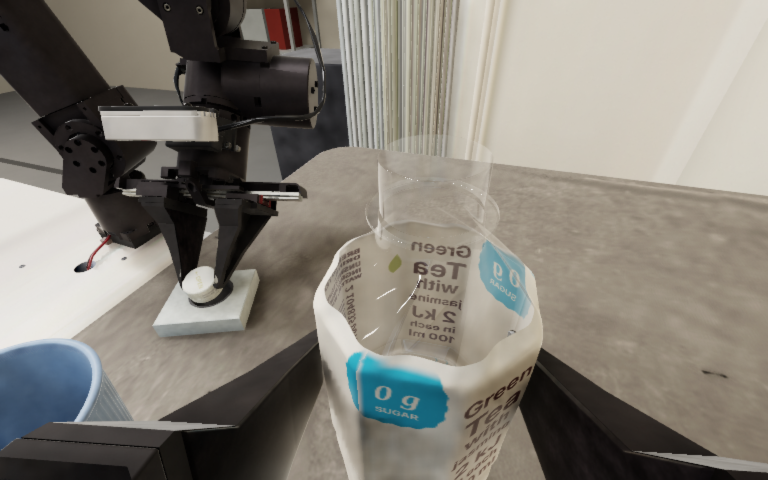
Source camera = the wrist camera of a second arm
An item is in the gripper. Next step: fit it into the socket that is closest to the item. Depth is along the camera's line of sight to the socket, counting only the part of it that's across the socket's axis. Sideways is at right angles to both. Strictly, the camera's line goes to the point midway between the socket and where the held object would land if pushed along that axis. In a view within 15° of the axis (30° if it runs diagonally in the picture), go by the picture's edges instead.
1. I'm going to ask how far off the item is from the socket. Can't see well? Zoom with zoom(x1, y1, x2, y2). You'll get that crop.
zoom(150, 250, 250, 350)
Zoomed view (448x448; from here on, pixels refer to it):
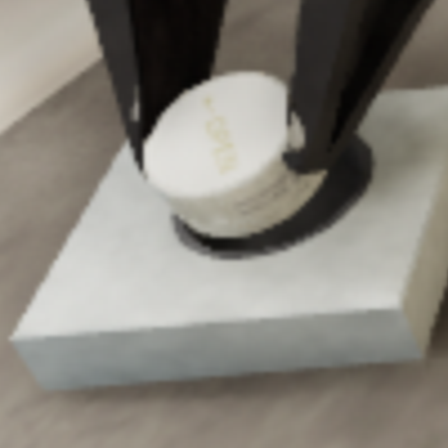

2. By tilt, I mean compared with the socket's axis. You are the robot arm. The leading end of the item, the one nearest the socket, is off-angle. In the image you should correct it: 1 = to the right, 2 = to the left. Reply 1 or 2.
2

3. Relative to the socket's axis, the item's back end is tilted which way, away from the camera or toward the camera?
toward

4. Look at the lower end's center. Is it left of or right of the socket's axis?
left

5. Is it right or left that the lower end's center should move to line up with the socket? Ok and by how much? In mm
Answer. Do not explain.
2.1 mm right
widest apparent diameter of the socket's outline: 191 px
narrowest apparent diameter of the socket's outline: 105 px
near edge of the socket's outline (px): [298, 238]
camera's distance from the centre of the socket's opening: 35.5 cm
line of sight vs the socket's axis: 51.8 degrees
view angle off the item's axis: 42.6 degrees
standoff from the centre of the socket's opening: 5.1 mm
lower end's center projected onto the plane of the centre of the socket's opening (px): [262, 190]
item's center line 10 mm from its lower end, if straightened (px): [237, 136]
